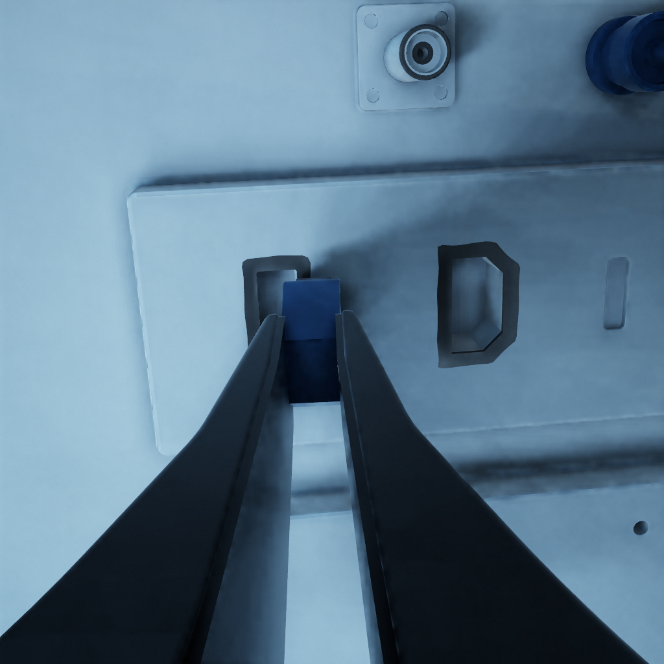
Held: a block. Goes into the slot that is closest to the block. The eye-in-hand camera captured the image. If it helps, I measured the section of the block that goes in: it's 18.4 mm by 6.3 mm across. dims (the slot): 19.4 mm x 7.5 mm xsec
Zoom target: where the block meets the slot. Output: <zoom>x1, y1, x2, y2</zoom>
<zoom>230, 220, 410, 400</zoom>
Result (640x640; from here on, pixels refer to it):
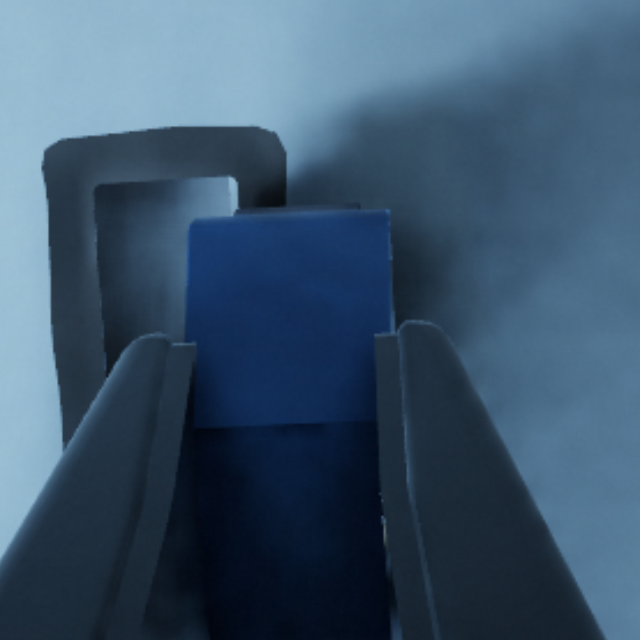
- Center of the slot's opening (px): [176, 362]
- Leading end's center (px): [307, 384]
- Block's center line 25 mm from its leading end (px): [294, 525]
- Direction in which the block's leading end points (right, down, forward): [0.00, -0.24, 0.97]
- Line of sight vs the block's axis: 14°
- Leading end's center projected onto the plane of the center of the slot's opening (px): [302, 368]
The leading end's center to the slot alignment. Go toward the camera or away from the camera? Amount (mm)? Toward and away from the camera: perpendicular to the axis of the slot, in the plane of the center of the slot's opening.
Toward, 1.7 mm
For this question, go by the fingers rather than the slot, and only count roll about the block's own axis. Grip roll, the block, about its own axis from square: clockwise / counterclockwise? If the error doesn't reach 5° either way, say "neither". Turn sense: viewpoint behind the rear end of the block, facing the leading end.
neither
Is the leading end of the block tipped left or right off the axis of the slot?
Right
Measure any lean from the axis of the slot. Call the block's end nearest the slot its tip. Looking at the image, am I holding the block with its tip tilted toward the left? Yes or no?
No
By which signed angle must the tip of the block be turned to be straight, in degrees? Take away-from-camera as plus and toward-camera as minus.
-4°
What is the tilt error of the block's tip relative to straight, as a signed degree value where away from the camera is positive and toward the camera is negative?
+4°
